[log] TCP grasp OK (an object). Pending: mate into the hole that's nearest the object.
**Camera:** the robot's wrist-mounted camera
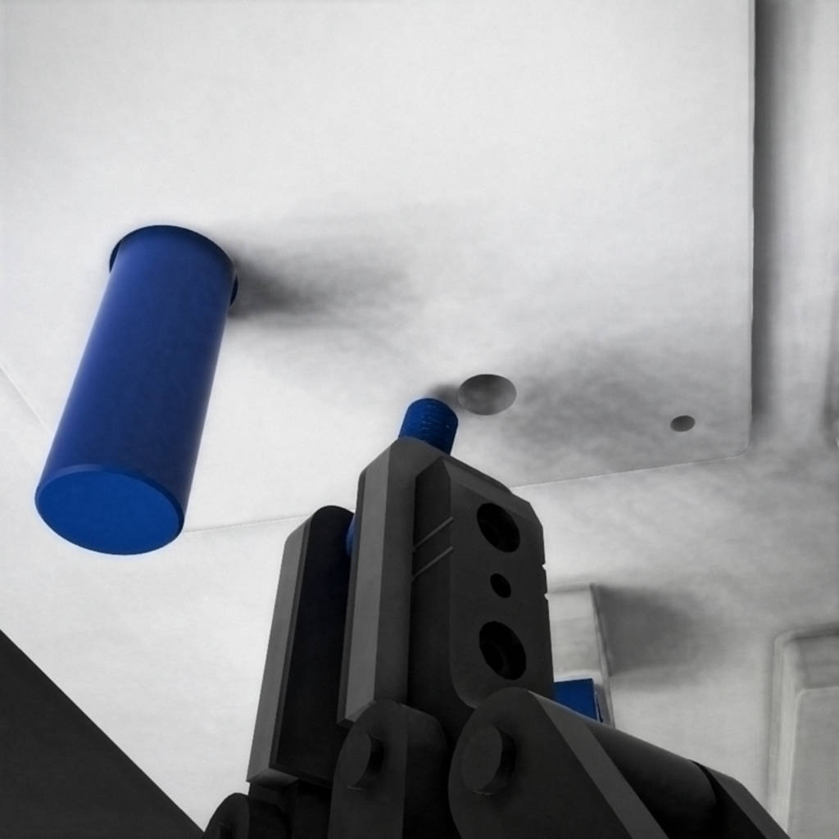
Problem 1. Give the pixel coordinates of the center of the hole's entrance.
[487, 395]

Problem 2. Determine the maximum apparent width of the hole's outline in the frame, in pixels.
58 px

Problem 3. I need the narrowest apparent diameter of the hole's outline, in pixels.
40 px

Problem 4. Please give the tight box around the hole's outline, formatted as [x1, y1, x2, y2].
[458, 374, 516, 415]

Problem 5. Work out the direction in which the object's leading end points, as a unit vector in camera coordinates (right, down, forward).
[0.19, -0.62, 0.76]

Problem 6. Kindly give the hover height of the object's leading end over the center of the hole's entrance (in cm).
0.47 cm

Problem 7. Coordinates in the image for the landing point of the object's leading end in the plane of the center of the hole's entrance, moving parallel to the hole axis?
[432, 395]

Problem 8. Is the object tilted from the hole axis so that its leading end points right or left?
right

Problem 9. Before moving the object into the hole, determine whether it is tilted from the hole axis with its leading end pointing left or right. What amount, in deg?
right, 10°

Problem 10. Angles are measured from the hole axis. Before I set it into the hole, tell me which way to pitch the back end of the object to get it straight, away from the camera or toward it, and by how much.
Away from the camera by 8°

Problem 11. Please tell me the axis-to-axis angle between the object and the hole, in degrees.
13°
